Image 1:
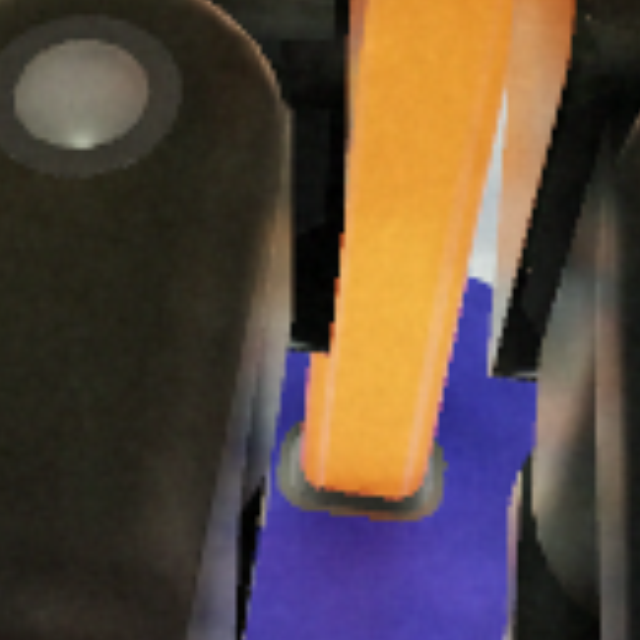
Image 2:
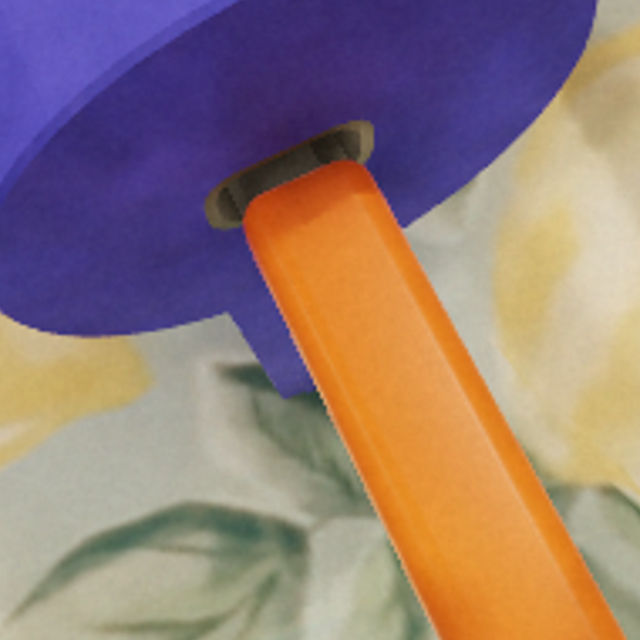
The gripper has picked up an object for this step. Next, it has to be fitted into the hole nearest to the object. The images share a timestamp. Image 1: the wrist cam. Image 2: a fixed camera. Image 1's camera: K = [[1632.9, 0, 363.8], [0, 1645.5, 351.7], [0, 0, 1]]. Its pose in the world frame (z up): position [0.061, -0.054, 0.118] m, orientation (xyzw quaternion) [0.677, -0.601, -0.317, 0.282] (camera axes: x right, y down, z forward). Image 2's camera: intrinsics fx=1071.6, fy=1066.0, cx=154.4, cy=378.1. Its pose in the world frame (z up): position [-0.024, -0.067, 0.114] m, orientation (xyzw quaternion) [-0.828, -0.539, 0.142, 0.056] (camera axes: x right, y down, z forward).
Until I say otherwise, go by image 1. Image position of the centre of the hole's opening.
(362, 468)
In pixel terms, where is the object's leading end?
(362, 470)
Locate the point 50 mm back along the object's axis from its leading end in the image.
(421, 71)
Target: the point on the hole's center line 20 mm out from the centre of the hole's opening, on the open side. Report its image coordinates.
(380, 325)
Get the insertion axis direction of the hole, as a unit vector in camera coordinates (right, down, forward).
[-0.08, 0.64, 0.77]
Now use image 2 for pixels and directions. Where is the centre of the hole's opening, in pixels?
(289, 177)
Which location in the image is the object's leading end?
(297, 188)
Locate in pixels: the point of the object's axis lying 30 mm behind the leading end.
(468, 521)
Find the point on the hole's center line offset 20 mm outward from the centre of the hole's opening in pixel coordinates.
(396, 388)
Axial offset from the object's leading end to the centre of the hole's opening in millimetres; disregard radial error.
1.8 mm
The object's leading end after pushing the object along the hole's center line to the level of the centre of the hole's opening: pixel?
(288, 170)
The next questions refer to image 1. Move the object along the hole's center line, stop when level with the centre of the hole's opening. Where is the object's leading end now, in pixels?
(360, 482)
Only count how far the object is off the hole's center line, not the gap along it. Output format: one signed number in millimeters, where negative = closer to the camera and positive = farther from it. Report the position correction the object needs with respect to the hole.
1.5
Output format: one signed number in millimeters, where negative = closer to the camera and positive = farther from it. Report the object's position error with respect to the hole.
-1.5
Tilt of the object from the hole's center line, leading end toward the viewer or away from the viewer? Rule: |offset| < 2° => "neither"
away
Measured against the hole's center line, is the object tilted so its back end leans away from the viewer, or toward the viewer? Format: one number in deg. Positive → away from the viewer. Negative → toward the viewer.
-5
